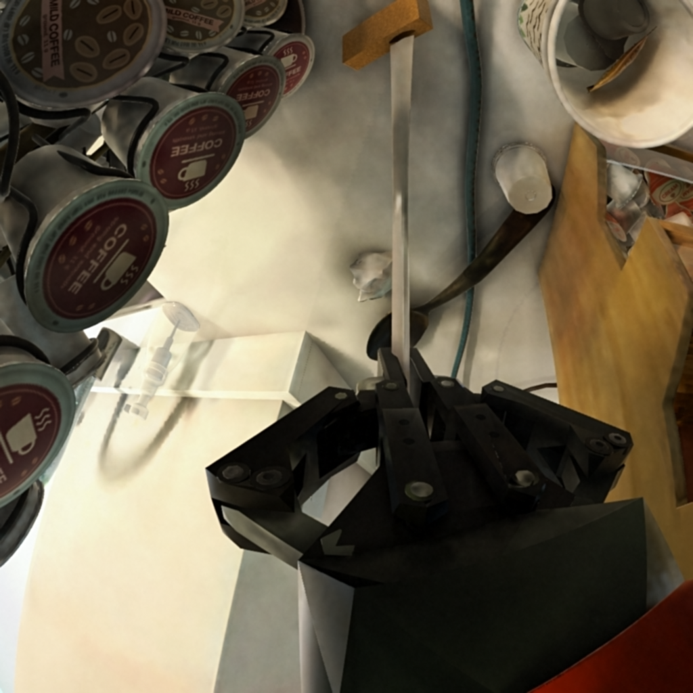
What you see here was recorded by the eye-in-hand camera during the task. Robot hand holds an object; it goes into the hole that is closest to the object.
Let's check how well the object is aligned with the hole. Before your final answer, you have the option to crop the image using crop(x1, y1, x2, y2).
crop(350, 0, 480, 130)
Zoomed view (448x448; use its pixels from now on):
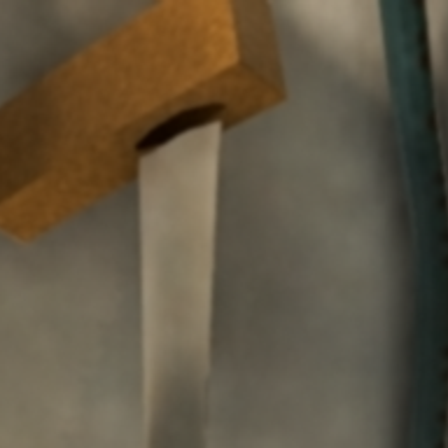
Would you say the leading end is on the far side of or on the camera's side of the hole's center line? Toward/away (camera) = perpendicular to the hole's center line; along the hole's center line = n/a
Far side
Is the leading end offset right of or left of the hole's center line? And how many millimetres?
Left, 0.1 mm
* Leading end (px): (177, 138)
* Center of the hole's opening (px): (177, 125)
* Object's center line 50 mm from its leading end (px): (194, 383)
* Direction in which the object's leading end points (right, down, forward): [0.01, -1.00, -0.09]
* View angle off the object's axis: 46°
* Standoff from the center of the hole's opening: 1.4 mm
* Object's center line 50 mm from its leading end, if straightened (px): (198, 383)
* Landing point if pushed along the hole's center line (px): (177, 132)
